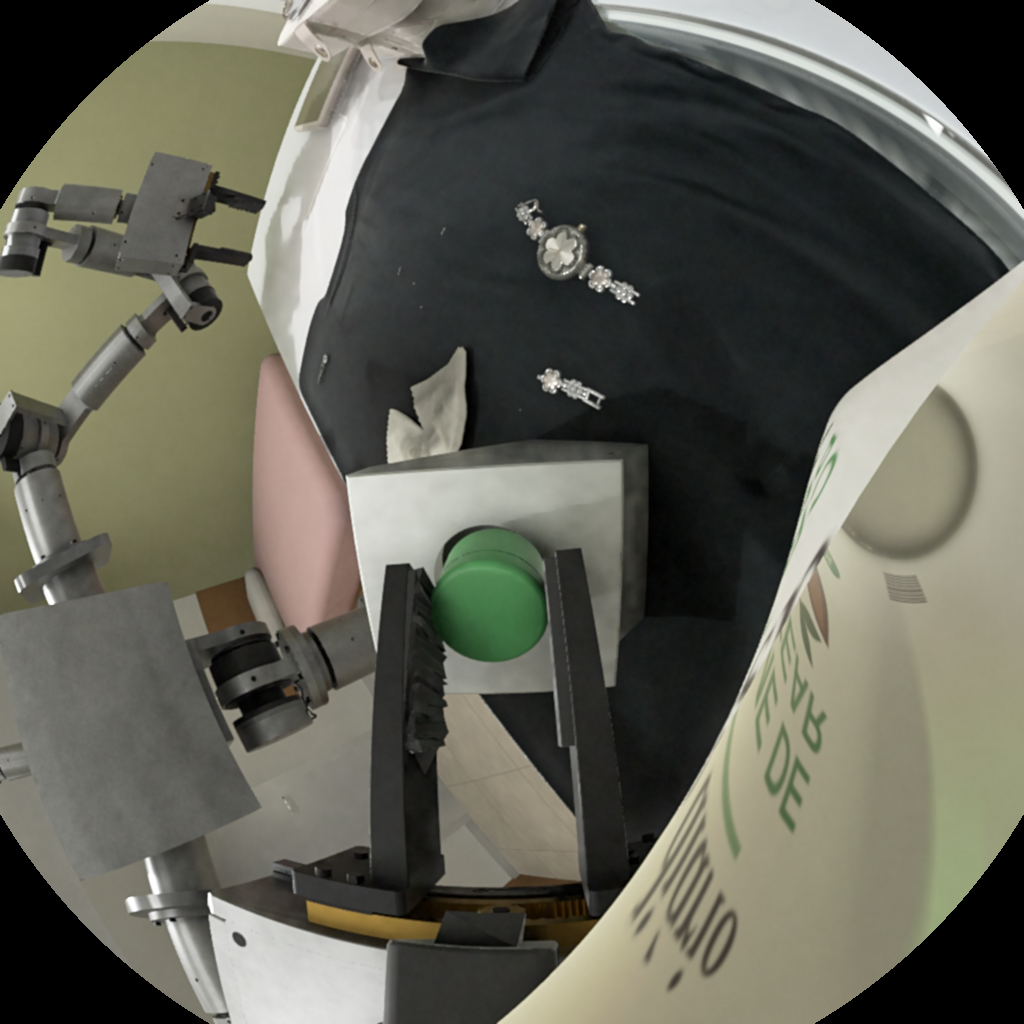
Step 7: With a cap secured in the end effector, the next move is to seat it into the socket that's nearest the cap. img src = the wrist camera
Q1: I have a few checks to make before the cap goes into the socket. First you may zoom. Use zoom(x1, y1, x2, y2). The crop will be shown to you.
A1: zoom(400, 510, 600, 710)
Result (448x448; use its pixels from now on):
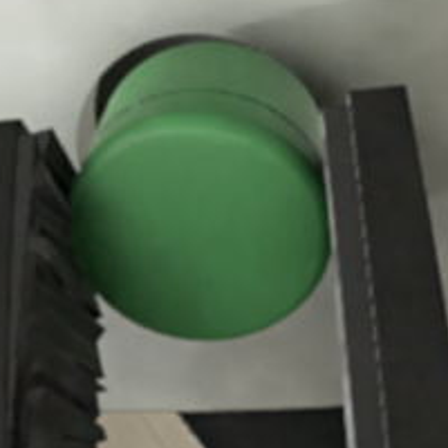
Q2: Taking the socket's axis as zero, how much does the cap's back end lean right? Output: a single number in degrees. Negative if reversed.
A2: 0
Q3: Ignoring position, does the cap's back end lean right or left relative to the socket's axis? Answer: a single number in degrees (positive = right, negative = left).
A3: 0
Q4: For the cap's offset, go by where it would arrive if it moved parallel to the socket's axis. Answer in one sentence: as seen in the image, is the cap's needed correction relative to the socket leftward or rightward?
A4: Its needed correction is leftward.
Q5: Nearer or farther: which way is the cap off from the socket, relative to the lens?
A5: Nearer
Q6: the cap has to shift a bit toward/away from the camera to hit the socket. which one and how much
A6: away, 2 mm
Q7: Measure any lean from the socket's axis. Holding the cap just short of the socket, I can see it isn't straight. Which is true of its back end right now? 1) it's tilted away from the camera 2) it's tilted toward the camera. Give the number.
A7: 1
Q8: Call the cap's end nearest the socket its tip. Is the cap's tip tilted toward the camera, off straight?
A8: Yes.
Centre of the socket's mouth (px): (195, 150)
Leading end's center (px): (212, 148)
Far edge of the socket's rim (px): (178, 254)
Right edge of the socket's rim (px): (314, 169)
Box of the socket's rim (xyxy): [76, 33, 317, 256]
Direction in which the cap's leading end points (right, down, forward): [0.03, -0.28, 0.96]
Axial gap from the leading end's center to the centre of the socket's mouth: 3 mm
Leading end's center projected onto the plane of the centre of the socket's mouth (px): (213, 139)
